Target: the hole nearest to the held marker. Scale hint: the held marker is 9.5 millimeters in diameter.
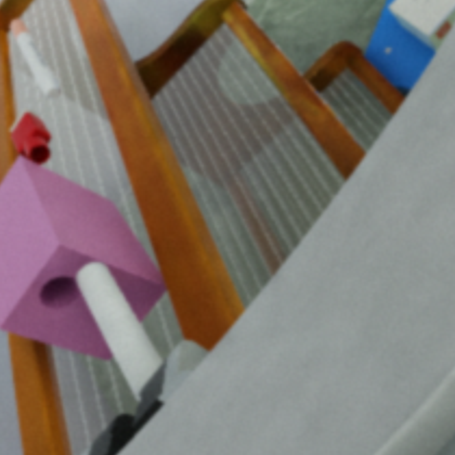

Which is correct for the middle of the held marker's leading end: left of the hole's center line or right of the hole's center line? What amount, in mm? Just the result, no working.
10.6 mm right
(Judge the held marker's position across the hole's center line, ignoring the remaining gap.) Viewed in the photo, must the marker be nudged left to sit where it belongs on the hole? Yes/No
Yes
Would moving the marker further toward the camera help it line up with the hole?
No
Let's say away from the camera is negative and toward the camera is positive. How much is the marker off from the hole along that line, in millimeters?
+7.0 mm
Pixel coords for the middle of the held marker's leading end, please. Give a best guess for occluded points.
(92, 276)
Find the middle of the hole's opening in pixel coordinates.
(60, 292)
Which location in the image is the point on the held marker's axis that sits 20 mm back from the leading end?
(117, 322)
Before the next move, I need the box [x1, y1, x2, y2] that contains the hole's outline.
[39, 276, 80, 308]
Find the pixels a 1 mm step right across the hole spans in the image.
3.3
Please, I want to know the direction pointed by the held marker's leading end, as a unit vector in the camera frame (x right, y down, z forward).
[-0.39, -0.42, 0.82]
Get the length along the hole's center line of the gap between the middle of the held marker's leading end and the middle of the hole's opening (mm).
6.8
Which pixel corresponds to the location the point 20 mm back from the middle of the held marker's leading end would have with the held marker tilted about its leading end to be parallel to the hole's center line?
(116, 322)
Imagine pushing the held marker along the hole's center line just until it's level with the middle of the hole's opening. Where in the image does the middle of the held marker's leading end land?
(85, 262)
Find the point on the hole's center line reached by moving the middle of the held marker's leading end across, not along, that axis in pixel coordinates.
(66, 307)
